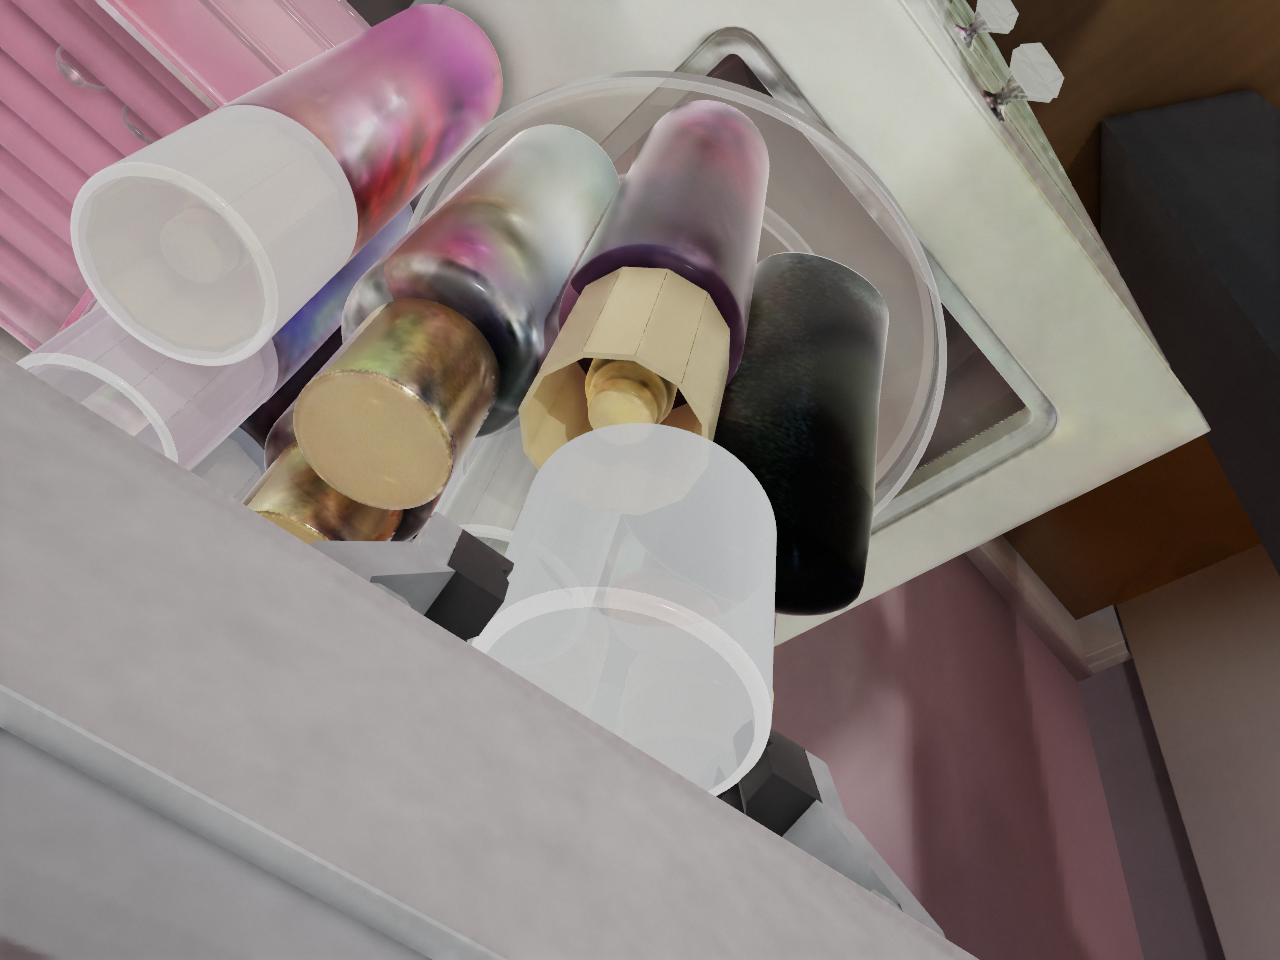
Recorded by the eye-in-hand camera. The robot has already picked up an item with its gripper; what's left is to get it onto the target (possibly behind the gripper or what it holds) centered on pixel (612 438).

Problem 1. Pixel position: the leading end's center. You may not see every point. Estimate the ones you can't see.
(649, 531)
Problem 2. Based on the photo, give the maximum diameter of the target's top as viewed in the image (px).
193 px
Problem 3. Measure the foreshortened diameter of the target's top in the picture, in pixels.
156 px
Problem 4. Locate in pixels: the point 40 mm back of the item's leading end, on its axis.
(616, 683)
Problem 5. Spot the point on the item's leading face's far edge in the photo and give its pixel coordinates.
(618, 619)
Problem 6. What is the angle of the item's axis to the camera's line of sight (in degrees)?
38°
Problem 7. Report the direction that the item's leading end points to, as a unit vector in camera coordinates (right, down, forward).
[0.14, -0.56, 0.82]
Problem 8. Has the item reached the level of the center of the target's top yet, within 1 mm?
No
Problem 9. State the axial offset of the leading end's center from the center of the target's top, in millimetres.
29 mm
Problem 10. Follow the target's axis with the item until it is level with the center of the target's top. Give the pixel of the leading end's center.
(672, 447)
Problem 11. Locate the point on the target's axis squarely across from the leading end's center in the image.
(582, 520)
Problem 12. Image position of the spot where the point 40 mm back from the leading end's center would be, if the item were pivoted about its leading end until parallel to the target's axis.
(605, 689)
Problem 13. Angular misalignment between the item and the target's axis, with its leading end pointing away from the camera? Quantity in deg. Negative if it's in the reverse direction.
3
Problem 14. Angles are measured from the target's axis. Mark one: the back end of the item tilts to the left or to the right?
right
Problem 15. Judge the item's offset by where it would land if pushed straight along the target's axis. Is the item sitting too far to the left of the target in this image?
No
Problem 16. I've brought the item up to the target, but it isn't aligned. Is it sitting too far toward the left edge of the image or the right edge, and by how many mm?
The right edge, 13 mm
